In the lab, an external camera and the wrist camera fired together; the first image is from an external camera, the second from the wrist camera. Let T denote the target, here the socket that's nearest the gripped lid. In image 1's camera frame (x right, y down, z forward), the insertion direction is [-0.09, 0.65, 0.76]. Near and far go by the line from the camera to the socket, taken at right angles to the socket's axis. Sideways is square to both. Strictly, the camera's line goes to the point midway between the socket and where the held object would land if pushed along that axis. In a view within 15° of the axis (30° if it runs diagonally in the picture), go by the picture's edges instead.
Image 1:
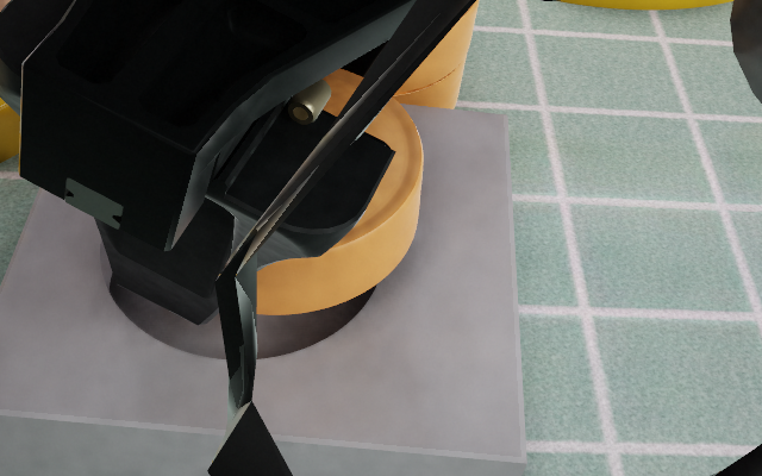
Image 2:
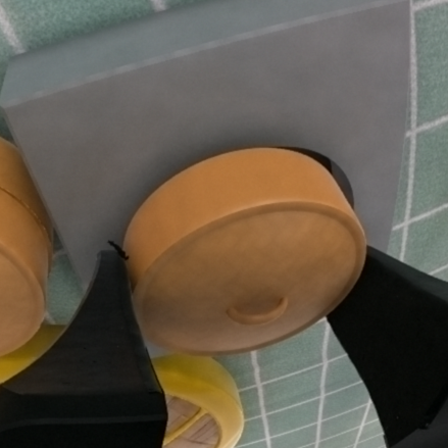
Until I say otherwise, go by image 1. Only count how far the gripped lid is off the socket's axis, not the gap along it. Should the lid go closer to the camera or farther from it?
Closer

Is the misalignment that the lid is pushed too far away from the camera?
Yes

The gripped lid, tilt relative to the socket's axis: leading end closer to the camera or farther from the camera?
Closer

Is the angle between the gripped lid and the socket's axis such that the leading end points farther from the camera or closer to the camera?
Closer

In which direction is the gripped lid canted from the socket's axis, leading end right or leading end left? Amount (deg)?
3° right

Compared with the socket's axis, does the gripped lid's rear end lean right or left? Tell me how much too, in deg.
3° left
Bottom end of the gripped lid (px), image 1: x=282, y=206
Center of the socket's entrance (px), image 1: x=244, y=241
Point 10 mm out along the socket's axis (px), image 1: x=244, y=212
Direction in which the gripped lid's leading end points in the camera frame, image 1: [-0.03, 0.67, 0.74]
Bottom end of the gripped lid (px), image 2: x=236, y=241
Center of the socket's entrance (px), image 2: x=257, y=240
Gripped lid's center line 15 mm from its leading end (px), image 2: x=250, y=285
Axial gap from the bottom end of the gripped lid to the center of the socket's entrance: 5.1 mm
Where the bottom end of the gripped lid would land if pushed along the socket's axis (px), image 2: x=231, y=228
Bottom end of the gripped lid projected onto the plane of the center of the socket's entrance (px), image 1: x=281, y=221
